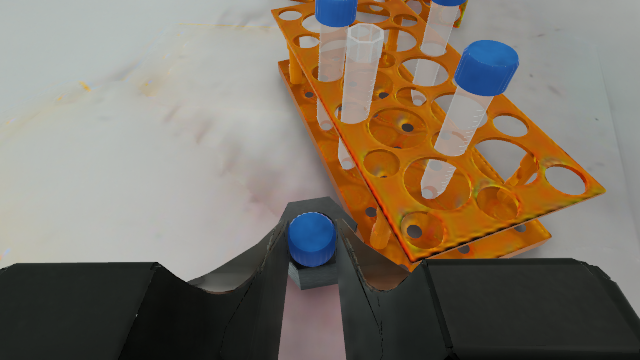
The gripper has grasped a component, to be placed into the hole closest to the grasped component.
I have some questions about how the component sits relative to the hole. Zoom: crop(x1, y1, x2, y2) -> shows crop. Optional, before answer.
crop(220, 200, 370, 350)
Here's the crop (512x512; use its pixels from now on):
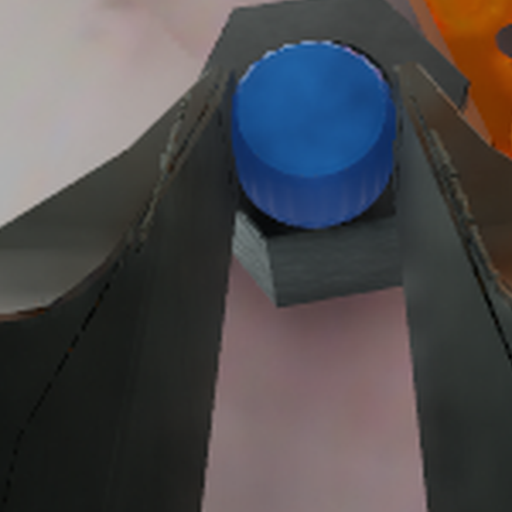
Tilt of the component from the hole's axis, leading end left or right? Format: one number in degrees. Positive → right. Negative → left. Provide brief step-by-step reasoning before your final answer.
Leading end at (314, 150)
10 mm back along its center line: (312, 116)
If it were straight, that would be at (311, 116)
The difference has a component of 0.1 px right
At about 7.88 px/mm, that's 0.1 / 7.88 = 0.0 mm
Its top leans asin(0.0 / 10) = 0° that way
Answer: 0
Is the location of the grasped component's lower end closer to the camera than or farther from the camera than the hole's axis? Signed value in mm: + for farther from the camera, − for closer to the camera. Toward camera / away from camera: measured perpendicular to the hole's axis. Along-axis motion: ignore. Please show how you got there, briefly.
Leading end at (314, 150), hole at (323, 103)
Gap along the axis ≈ 14.6 mm
Pushed straight in, it lands at (317, 195)
Its miss has a component of 91.5 px closer to the camera
Scale that way ≈ 6.17 px/mm
Offset = 91.5 / 6.17 = 14.8 mm
Answer: -14.8
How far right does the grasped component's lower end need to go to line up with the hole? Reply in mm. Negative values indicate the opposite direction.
1.7
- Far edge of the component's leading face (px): (310, 80)
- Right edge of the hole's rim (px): (396, 98)
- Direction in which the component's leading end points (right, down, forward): [0.01, 0.59, 0.80]
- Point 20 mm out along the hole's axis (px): (319, 34)
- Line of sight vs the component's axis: 26 deg
